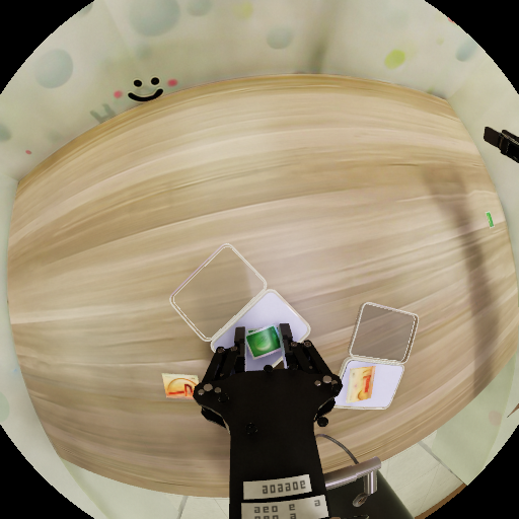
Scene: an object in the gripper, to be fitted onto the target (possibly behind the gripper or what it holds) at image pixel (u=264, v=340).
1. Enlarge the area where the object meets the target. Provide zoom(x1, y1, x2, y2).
zoom(210, 290, 320, 400)
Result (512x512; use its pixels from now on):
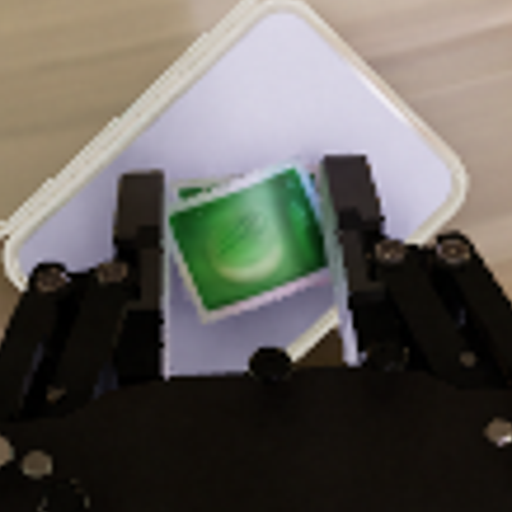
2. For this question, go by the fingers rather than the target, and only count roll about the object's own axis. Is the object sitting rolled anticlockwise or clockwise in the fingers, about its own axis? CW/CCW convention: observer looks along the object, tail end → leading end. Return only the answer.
Anticlockwise
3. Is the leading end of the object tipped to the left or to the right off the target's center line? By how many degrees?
Can't tell exactly from this view: probably between 10° left and 21° right. I'd look again from closer, or from another side.
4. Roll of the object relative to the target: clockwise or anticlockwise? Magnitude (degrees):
Anticlockwise, 15°
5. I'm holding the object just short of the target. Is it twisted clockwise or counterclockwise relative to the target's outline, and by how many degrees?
Counterclockwise, 15 degrees.
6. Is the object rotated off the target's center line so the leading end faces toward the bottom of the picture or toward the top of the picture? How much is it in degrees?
Can't tell exactly from this view: somewhere between 12° up and 19° down. A closer look or another angle would help.
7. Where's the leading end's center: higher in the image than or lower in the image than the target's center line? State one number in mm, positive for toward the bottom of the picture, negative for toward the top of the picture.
+0.2
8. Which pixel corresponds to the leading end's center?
[250, 239]
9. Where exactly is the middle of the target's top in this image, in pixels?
[252, 233]
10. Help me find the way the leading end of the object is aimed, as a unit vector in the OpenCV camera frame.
[-0.01, 0.16, 0.99]
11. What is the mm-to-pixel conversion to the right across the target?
5.1
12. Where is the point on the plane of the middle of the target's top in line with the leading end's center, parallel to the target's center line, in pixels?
[250, 234]
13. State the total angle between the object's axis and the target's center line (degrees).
1°
